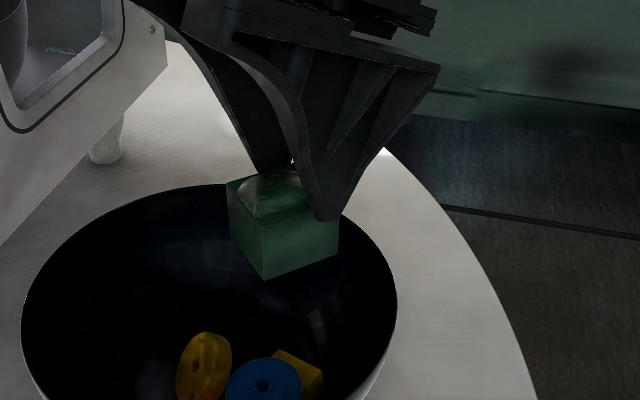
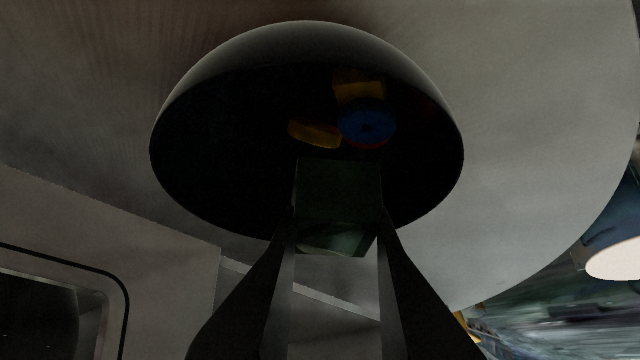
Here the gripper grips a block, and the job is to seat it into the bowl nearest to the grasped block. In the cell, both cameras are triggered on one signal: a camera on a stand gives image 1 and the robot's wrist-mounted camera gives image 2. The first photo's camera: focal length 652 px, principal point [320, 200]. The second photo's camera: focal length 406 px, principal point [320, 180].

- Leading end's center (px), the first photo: [283, 244]
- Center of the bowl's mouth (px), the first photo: [215, 287]
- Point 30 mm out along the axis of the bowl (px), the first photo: [211, 237]
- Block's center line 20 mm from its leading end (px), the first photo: [282, 210]
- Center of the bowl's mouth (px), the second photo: [307, 180]
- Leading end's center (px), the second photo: [332, 182]
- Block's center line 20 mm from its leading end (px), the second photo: [332, 219]
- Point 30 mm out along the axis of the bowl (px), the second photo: [306, 227]
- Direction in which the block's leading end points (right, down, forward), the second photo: [0.01, -0.84, 0.54]
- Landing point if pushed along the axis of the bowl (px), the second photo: [331, 148]
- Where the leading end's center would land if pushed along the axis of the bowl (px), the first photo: [283, 277]
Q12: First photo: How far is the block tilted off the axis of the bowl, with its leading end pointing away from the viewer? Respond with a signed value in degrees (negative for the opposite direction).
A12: 0
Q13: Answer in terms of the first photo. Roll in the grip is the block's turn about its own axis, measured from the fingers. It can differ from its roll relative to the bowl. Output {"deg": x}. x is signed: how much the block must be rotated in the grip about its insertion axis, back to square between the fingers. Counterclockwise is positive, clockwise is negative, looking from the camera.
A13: {"deg": 10}
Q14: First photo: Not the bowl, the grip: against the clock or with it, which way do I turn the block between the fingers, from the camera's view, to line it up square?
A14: against
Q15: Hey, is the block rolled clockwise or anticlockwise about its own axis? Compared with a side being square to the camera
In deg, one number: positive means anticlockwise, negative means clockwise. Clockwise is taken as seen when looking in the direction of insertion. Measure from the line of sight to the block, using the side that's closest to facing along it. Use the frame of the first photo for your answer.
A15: +26
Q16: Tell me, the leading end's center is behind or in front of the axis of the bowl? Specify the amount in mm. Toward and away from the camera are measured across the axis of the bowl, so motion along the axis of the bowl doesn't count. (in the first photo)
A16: Behind, 4.2 mm
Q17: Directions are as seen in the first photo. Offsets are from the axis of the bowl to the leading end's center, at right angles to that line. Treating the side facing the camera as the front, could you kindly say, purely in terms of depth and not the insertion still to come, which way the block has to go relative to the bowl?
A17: Toward the front
